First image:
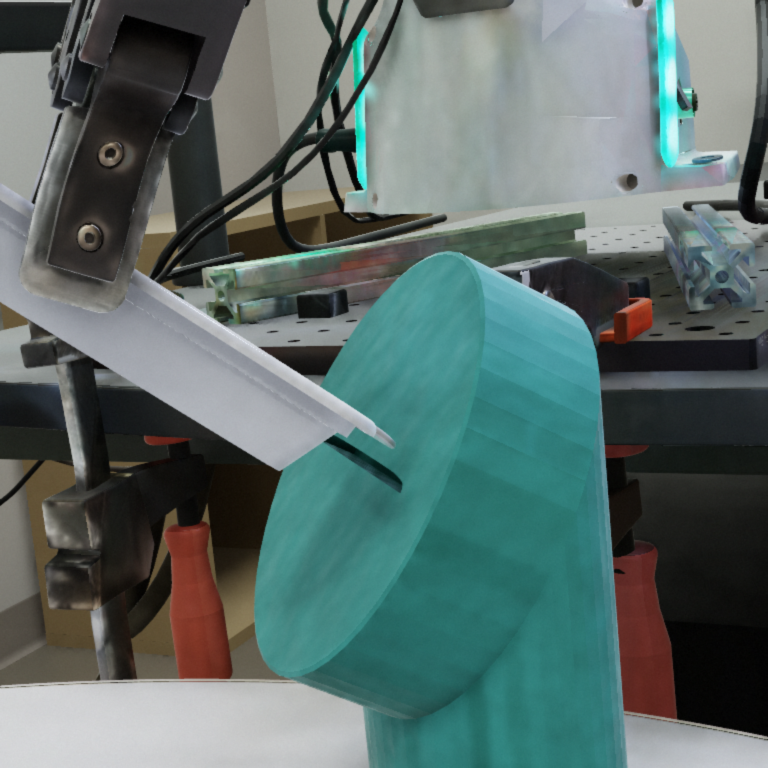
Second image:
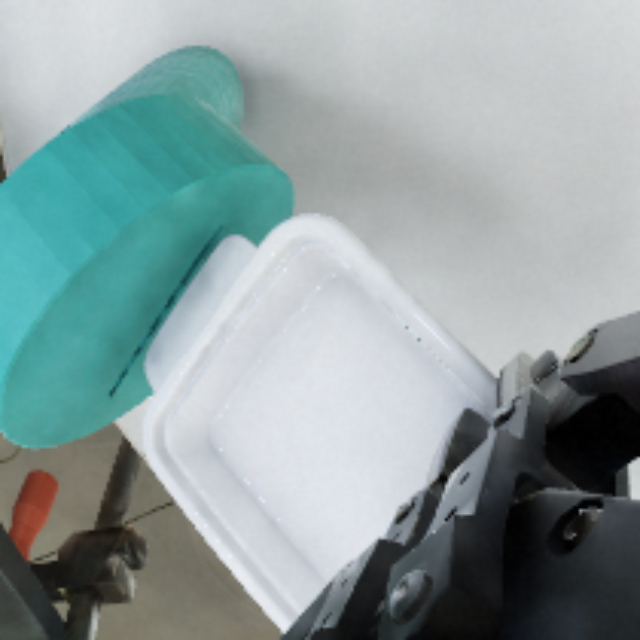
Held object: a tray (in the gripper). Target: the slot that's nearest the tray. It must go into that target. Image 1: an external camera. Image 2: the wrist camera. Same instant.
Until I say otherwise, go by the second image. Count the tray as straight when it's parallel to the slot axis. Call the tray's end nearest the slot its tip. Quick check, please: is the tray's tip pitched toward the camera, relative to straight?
No

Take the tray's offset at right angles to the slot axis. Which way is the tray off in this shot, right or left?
It's off to the right.

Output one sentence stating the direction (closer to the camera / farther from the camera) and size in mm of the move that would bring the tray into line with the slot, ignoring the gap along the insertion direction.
Move it 16.2 mm farther from the camera.

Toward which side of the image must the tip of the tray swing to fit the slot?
Left
